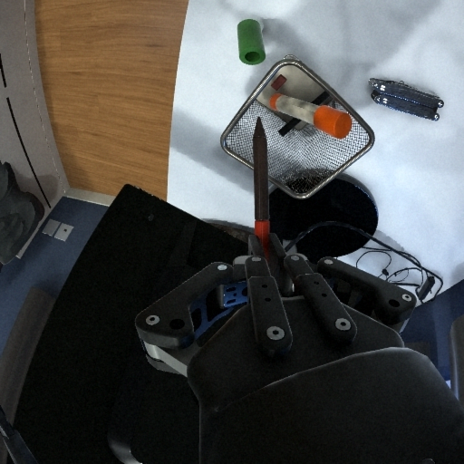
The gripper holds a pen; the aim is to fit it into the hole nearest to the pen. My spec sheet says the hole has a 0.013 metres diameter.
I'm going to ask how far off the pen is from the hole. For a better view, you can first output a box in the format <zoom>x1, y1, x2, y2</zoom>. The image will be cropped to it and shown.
<zoom>170, 20, 350, 200</zoom>
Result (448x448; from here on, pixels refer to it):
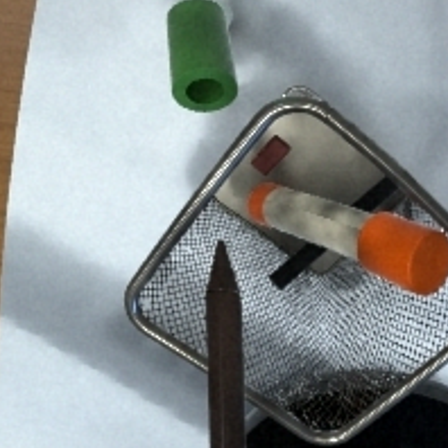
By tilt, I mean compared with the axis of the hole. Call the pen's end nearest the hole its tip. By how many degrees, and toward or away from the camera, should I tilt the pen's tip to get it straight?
12 degrees, away from the camera.
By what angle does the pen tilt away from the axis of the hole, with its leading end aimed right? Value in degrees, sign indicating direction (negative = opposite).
2
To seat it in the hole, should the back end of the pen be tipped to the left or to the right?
right
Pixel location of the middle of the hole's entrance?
(205, 91)
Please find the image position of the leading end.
(220, 241)
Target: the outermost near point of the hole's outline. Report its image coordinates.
(203, 78)
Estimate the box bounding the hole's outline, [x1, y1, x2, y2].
[185, 78, 224, 104]
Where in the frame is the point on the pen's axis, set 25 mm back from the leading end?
(224, 323)
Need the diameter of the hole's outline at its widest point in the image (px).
39
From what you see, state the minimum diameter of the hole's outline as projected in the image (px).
25
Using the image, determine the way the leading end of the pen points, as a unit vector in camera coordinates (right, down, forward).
[-0.03, -0.99, -0.14]
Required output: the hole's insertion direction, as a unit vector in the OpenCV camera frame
[-0.03, -1.00, 0.07]
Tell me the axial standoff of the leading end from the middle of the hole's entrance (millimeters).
62.7
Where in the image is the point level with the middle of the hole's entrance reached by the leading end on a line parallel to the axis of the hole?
(205, 93)
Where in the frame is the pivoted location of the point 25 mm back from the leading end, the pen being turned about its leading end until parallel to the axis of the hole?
(226, 317)
